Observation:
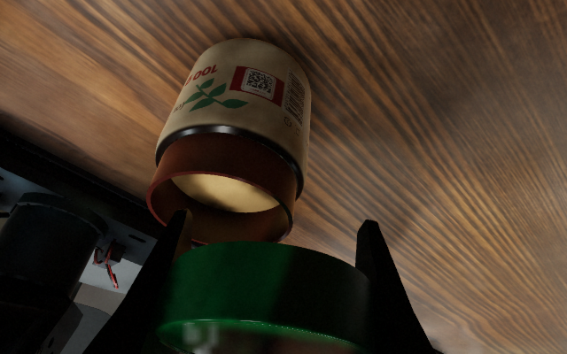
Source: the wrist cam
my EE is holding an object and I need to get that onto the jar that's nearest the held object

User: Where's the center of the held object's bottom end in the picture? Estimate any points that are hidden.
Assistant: [271, 287]

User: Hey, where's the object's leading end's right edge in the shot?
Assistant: [365, 302]

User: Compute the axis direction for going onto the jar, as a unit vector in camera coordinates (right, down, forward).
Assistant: [0.11, -0.78, 0.61]

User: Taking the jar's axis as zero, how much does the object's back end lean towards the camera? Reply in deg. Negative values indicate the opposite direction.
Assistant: +1

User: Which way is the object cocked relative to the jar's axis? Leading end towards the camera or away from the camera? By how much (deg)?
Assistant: Away, 1°

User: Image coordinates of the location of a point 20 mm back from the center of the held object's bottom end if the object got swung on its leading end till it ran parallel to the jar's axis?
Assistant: [263, 351]

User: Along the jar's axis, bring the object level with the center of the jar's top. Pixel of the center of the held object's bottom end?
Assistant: [280, 219]

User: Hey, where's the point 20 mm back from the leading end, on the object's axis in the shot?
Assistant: [263, 351]

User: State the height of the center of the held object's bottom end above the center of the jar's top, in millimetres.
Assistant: 27.2 mm

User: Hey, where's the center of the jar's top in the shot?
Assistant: [220, 217]

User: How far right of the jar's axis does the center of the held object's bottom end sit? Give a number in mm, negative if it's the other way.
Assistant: +23.7

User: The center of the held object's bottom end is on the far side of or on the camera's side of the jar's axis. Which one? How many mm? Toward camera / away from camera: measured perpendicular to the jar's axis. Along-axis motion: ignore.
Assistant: Camera's side, 6.8 mm
